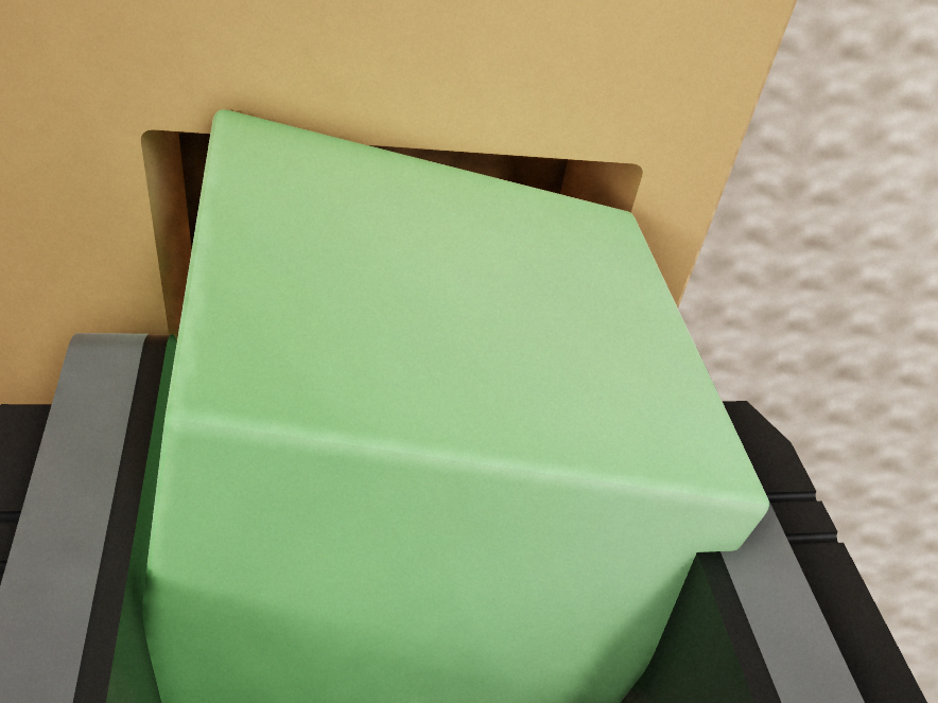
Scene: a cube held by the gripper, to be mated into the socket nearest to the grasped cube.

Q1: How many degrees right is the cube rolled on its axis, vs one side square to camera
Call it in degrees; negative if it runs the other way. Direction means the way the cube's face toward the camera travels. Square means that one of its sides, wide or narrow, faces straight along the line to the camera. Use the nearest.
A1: 18.8
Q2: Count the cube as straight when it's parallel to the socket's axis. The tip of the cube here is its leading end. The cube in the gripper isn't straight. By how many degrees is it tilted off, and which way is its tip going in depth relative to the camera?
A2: 4.4°, tip away from the camera
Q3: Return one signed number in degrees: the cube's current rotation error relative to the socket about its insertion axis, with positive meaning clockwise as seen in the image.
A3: 10.6
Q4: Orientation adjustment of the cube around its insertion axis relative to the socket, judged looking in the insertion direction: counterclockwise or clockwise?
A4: counterclockwise
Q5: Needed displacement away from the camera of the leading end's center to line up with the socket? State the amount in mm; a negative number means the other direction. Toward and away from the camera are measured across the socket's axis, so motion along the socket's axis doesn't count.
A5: 2.3
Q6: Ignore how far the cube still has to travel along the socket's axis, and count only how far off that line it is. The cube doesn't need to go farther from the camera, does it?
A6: Yes, it does.
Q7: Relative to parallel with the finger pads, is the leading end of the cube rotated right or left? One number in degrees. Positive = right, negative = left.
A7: 0.3
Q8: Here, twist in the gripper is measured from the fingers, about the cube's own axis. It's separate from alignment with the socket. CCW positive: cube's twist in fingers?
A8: -12.0°
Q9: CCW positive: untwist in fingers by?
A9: +12.0°
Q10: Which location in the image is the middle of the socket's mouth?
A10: (389, 339)
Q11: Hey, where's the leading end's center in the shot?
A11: (387, 334)
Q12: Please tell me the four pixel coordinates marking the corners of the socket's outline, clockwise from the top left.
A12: (138, 128), (645, 164), (550, 475), (189, 476)
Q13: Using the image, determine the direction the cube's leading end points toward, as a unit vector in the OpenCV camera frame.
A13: [-0.14, -0.71, 0.69]
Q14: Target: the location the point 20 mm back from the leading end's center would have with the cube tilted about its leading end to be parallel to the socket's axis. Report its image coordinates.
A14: (403, 497)
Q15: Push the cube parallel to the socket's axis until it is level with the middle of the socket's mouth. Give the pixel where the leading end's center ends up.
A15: (386, 322)
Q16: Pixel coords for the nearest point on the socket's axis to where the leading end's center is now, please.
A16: (390, 351)
